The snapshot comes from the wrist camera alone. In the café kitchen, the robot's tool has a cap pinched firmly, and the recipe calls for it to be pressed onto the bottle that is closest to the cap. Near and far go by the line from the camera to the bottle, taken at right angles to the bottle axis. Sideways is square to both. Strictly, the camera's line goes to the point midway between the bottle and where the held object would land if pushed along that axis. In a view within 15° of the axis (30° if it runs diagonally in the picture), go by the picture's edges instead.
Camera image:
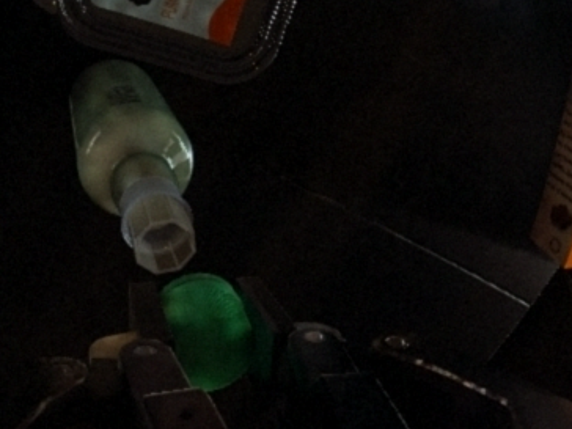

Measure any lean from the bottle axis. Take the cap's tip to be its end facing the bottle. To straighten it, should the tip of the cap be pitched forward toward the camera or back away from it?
The tip should be pitched forward toward the camera.
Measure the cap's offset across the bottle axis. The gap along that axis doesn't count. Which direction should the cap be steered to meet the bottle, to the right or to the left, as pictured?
It should be steered to the left.
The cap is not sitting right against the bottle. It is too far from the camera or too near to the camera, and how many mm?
Too far from the camera, by 5.9 mm.
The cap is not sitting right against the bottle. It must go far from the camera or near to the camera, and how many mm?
Near to the camera, by 5.9 mm.
